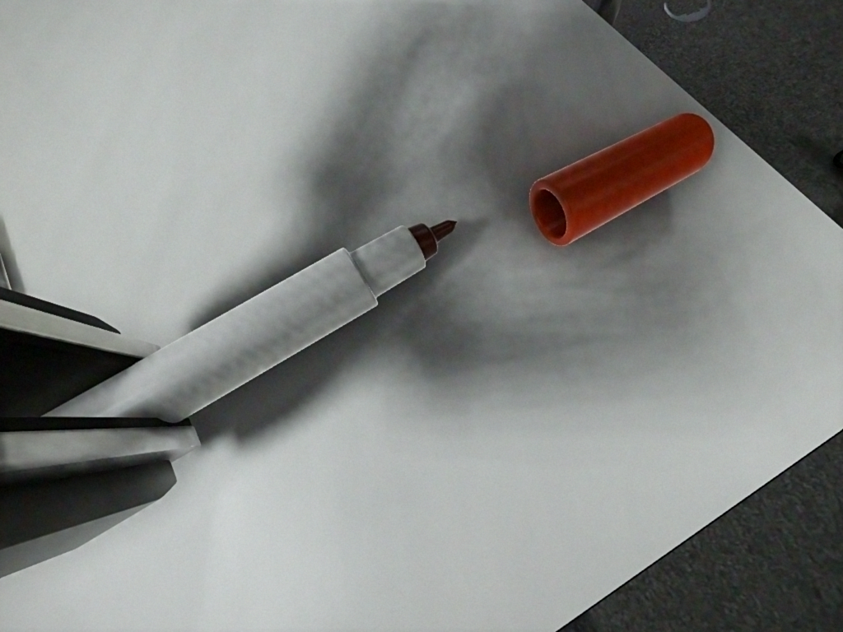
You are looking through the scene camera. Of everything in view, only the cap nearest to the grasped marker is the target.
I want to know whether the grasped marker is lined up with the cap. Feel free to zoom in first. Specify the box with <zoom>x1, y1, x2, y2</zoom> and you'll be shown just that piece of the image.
<zoom>300, 70, 560, 330</zoom>
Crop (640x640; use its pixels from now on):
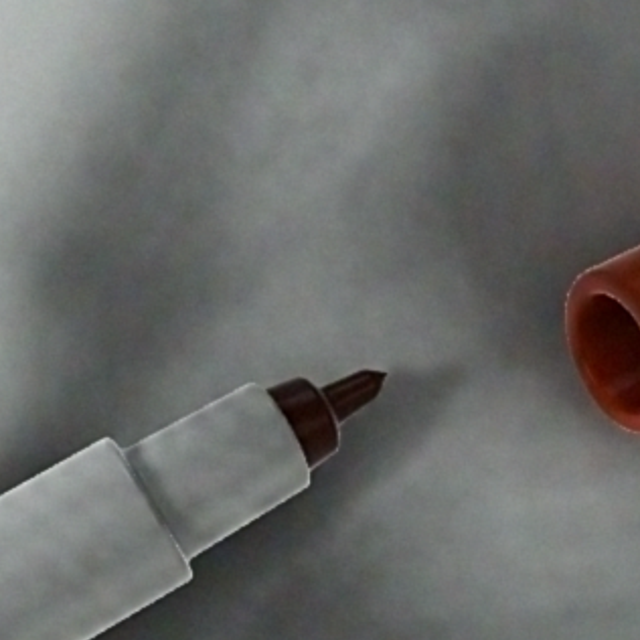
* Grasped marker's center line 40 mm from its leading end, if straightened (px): (19, 563)
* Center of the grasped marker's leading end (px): (388, 373)
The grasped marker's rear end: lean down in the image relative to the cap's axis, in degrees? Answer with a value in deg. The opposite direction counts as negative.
2.8
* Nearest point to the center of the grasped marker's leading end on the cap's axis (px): (431, 450)
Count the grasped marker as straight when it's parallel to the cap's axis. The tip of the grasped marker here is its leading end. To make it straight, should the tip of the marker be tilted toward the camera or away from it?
The tip should be tilted 6.2° toward the camera.
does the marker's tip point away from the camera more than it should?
yes
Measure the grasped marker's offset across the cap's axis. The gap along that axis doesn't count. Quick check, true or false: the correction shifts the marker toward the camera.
True
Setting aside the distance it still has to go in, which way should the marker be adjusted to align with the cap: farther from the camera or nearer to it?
Nearer
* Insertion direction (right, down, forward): [0.89, -0.46, 0.01]
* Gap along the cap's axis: 19.4 mm
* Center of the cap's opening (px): (612, 356)
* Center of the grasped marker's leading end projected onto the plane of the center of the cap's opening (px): (566, 281)
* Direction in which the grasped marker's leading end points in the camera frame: [0.85, -0.51, 0.11]
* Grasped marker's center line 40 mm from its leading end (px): (19, 584)
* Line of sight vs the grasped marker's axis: 70.0°
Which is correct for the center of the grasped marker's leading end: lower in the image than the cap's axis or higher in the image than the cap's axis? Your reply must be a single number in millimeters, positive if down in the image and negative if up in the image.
-8.3
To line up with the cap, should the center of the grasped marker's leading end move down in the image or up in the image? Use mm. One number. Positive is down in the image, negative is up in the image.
8.3
